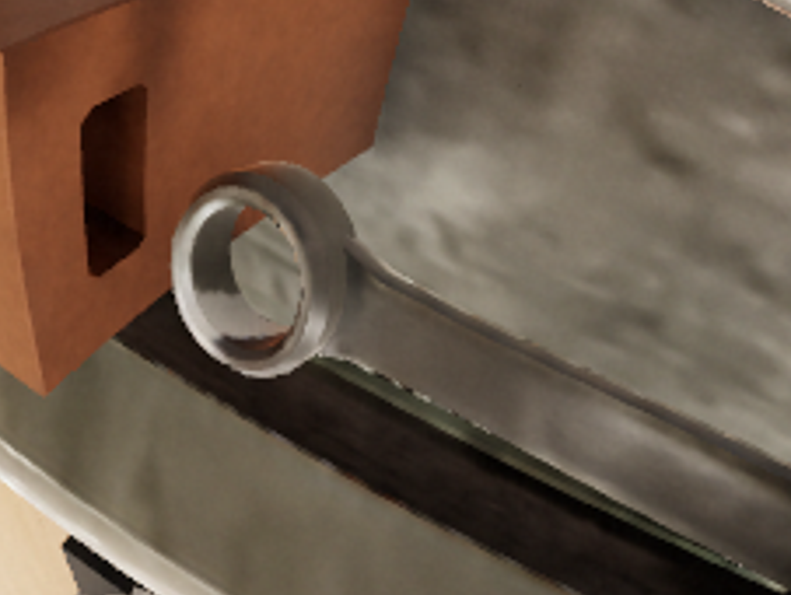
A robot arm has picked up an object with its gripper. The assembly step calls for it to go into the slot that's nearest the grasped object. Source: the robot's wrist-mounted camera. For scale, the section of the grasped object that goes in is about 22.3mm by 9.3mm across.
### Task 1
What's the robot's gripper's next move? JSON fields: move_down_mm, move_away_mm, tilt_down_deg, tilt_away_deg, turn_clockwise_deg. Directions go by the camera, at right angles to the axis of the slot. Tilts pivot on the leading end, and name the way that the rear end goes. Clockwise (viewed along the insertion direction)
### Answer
{"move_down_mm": -0.4, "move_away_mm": -0.3, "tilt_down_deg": 1, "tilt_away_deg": 0, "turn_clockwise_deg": -15}
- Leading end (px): [191, 231]
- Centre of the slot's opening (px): [114, 184]
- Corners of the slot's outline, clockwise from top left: [80, 113], [148, 79], [145, 243], [90, 284]
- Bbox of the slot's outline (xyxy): [80, 79, 148, 284]

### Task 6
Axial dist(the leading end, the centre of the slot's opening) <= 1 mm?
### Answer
No
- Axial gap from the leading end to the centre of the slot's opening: 14.1 mm
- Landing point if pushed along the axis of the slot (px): [114, 188]
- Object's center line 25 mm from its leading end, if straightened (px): [361, 324]
